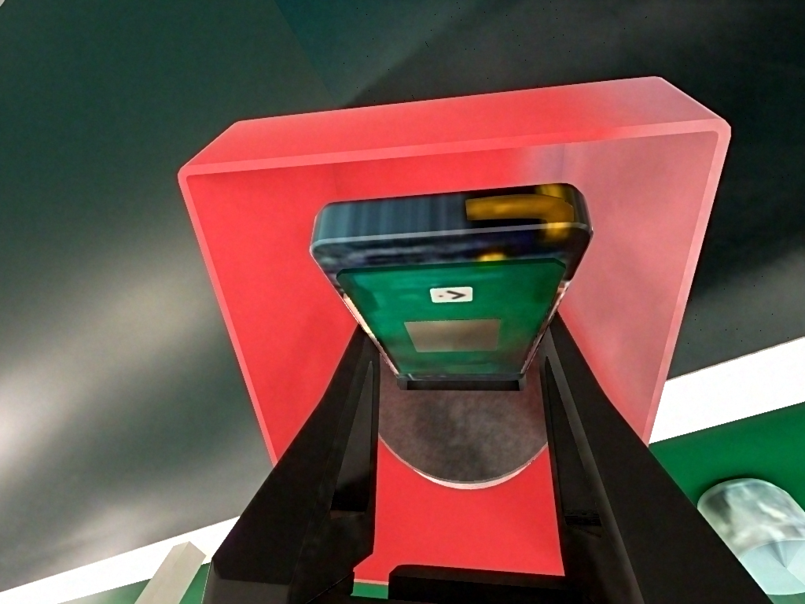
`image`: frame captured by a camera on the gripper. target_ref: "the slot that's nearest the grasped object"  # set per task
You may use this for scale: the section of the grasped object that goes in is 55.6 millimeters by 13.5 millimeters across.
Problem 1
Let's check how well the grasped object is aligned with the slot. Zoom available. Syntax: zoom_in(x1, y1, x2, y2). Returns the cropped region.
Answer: zoom_in(230, 140, 650, 560)
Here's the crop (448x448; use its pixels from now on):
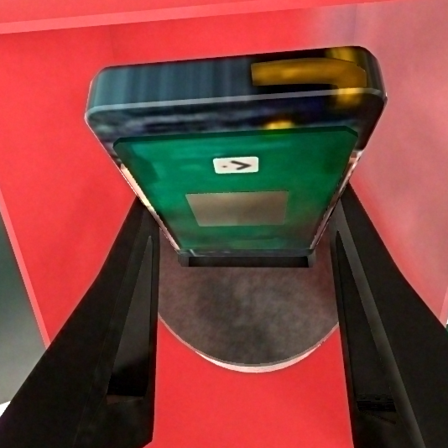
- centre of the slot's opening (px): (244, 247)
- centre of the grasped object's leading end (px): (243, 244)
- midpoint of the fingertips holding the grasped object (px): (238, 188)
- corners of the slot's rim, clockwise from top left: (179, 229), (312, 228), (317, 267), (177, 266)
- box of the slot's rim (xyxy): [177, 228, 317, 267]
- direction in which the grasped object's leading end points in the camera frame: [0.16, 0.43, 0.89]
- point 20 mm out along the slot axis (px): (242, 231)
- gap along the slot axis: 6.0 mm
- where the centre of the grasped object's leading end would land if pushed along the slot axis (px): (244, 248)
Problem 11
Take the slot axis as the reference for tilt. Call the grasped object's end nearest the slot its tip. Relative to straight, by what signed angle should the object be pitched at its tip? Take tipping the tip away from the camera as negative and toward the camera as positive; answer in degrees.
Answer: +3.6°
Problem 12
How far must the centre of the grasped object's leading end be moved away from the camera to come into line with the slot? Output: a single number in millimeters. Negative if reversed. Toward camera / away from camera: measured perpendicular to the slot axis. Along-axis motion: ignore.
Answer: 0.5
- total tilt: 3.6°
